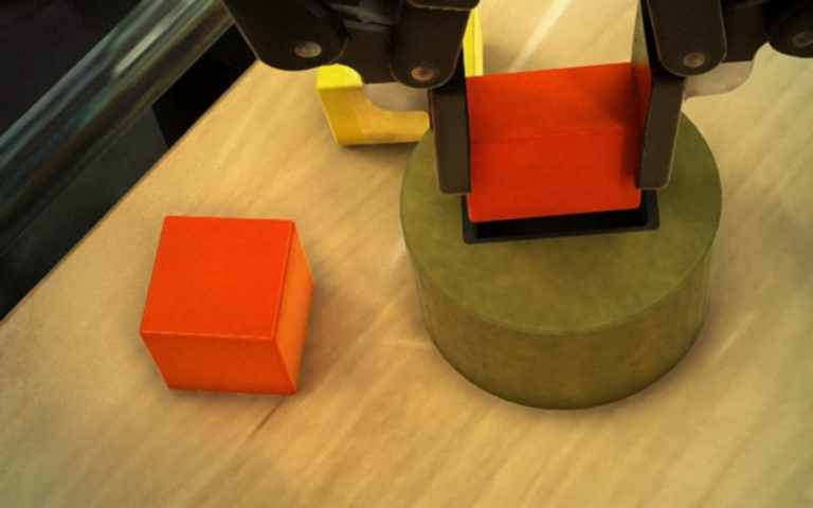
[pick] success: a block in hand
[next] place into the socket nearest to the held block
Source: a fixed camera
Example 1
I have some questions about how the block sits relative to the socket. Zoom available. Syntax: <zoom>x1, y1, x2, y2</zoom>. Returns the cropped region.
<zoom>430, 0, 770, 340</zoom>
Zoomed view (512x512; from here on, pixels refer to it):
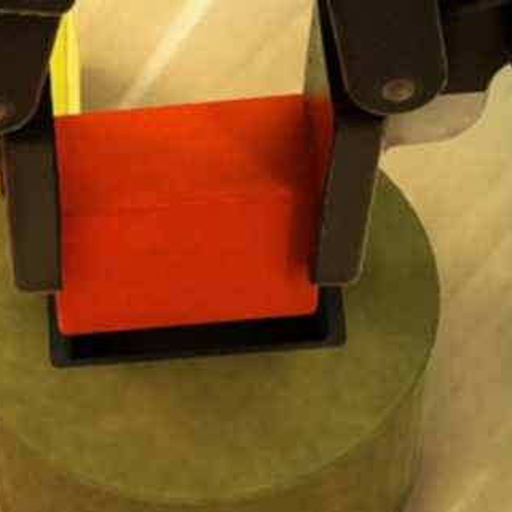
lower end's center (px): [183, 272]
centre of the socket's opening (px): [193, 290]
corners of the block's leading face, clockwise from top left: [51, 231], [303, 208], [319, 315], [59, 338]
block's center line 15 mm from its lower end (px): [182, 212]
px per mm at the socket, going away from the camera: 5.6
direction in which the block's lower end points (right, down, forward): [0.09, 0.51, 0.85]
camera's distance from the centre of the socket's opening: 33.3 cm
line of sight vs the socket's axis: 34°
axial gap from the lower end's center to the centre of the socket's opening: 8.0 mm
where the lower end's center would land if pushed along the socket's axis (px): [185, 303]
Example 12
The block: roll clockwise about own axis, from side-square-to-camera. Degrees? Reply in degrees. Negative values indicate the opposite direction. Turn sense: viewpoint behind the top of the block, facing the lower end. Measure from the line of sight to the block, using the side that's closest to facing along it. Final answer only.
-5
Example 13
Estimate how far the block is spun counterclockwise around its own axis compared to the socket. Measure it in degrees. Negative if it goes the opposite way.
1
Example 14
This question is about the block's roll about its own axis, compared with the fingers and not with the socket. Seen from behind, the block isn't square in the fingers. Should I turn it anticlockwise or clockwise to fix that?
clockwise
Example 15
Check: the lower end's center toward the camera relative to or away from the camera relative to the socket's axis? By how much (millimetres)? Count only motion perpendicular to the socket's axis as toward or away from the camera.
2.2 mm toward
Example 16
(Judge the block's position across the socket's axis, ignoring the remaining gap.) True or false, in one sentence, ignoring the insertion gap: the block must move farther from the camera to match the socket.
True, it must move farther from the camera.
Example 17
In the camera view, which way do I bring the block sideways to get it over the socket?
To the right
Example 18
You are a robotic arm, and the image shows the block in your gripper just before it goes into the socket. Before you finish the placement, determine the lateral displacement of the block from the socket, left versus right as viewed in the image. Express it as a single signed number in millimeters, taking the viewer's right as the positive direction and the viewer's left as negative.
-1.4 mm
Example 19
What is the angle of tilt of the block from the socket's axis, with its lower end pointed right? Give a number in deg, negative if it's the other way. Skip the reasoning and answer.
-1
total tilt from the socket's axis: 2°
